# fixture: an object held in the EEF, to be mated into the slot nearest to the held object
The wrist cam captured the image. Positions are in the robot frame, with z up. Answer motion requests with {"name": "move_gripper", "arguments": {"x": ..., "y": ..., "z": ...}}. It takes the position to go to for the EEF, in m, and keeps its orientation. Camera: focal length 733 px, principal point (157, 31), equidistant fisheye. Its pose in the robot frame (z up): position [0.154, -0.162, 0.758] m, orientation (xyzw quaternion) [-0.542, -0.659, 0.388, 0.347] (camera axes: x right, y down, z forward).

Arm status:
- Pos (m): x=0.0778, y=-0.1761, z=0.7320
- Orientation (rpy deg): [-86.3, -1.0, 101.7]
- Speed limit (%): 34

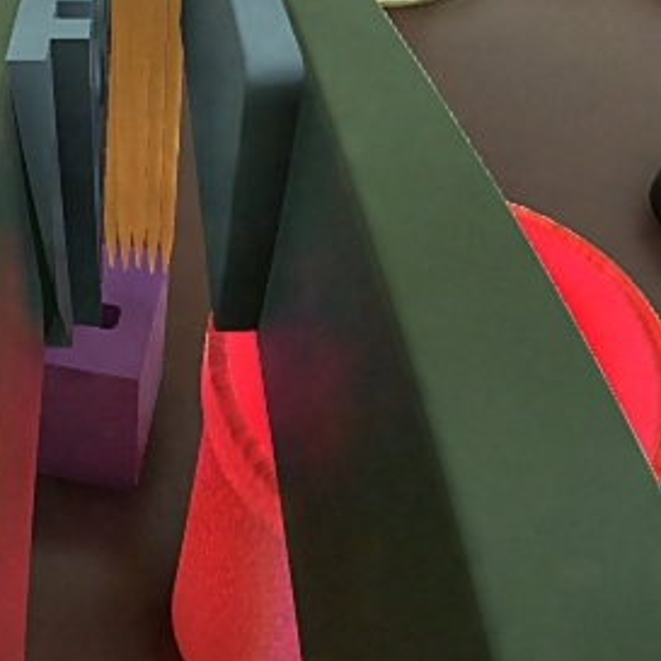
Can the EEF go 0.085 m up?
{"name": "move_gripper", "arguments": {"x": 0.0778, "y": -0.1761, "z": 0.8170}}
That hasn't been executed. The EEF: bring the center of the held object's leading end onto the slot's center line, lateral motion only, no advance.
{"name": "move_gripper", "arguments": {"x": 0.0805, "y": -0.1843, "z": 0.7320}}
